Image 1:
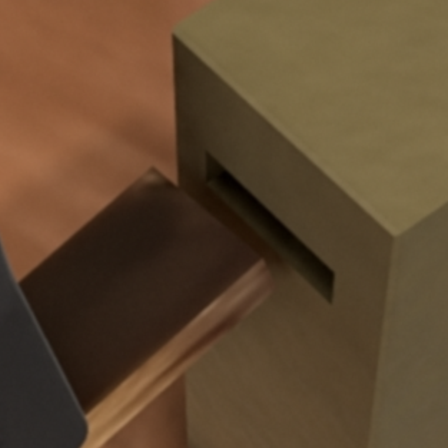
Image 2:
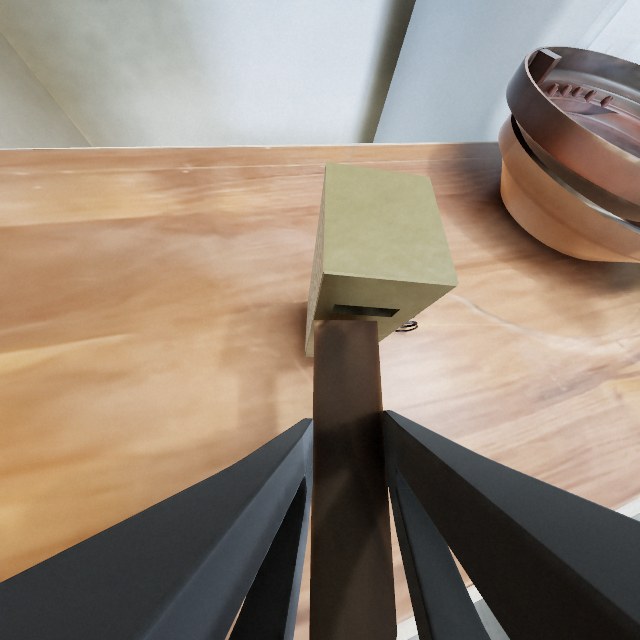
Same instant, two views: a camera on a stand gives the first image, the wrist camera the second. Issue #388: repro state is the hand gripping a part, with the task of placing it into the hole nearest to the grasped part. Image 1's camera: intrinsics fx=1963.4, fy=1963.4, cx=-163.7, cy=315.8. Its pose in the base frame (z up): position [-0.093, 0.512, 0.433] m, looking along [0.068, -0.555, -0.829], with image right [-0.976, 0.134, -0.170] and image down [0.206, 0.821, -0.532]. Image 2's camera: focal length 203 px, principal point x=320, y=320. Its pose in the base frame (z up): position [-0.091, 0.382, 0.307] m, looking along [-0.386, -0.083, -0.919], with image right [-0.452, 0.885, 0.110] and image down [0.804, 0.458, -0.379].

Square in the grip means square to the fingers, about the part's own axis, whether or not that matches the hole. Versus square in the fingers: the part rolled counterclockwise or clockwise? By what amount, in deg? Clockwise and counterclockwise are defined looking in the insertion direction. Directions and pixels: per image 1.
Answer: clockwise, 1 deg
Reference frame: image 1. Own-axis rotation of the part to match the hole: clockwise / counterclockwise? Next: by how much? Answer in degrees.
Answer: clockwise, 12 deg
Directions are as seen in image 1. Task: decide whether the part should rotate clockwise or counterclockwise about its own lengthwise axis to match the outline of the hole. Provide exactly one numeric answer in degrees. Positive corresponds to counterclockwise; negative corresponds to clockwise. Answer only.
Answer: -12
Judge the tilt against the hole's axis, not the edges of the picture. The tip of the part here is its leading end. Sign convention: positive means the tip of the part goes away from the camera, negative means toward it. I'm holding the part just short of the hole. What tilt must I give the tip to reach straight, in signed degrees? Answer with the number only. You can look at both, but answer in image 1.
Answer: 8
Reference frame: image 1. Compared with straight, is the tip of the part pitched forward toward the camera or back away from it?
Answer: The tip is pitched forward toward the camera.
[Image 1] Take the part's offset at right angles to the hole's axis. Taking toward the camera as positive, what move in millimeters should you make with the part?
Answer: 6.0 mm
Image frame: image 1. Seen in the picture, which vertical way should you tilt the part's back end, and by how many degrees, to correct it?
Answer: Up, 7°
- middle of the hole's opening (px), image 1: x=267, y=226
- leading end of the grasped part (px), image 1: x=215, y=224
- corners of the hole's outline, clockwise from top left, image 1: x=205, y=149, x=334, y=272, x=332, y=305, x=206, y=183
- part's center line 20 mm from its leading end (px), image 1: x=84, y=337
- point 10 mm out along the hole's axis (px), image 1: x=197, y=274
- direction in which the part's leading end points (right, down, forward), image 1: [0.76, -0.65, 0.04]
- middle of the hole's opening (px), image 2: x=364, y=311
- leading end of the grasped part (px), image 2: x=345, y=321
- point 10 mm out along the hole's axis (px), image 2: x=366, y=339
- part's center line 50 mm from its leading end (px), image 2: x=348, y=487
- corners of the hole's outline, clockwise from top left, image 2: x=334, y=304, x=400, y=309, x=391, y=317, x=331, y=312
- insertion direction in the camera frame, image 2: [0.03, -0.92, 0.38]
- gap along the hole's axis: 2.7 mm
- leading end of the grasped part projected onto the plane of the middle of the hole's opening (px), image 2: x=344, y=314
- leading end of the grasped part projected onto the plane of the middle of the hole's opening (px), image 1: x=233, y=211
